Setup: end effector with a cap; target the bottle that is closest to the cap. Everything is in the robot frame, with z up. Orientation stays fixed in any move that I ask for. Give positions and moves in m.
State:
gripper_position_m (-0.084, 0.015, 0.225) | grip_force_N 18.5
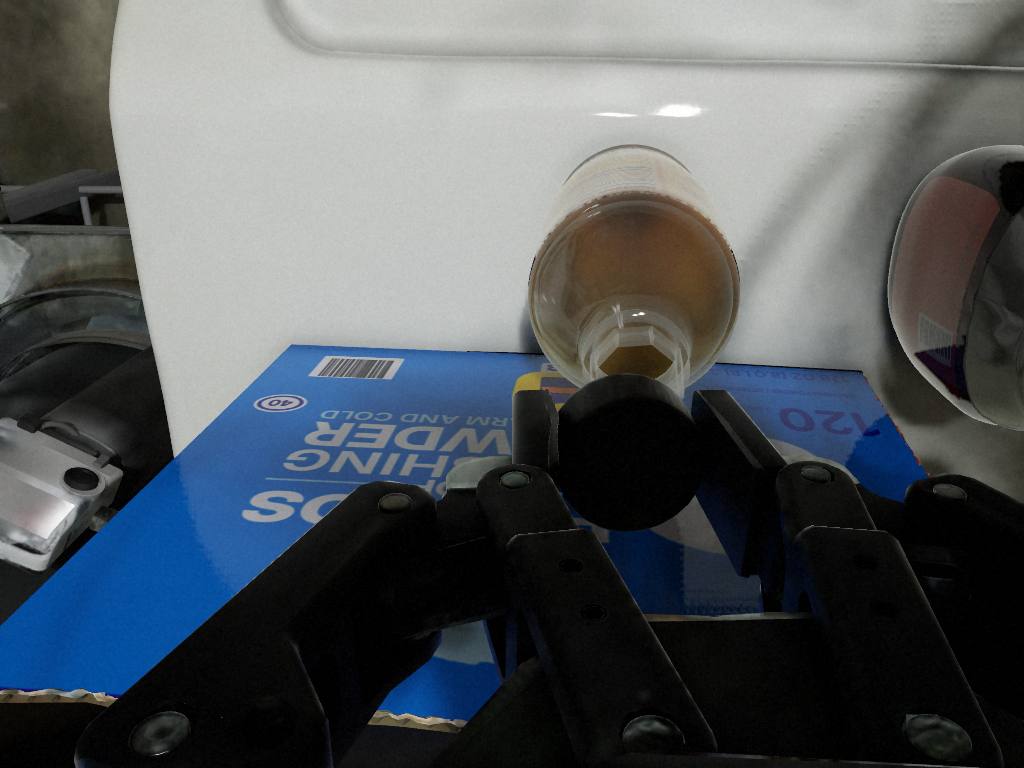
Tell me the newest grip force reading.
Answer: 18.5 N

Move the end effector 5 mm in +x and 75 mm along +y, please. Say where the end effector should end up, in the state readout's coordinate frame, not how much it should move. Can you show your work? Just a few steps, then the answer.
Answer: Now at (-0.084, 0.015, 0.225)
Move by (0.005, 0.075, 0.000)
x: -0.084 + 0.005 = -0.079
y: 0.015 + 0.075 = 0.090
z: 0.225 + 0.000 = 0.225
So: (-0.079, 0.090, 0.225)
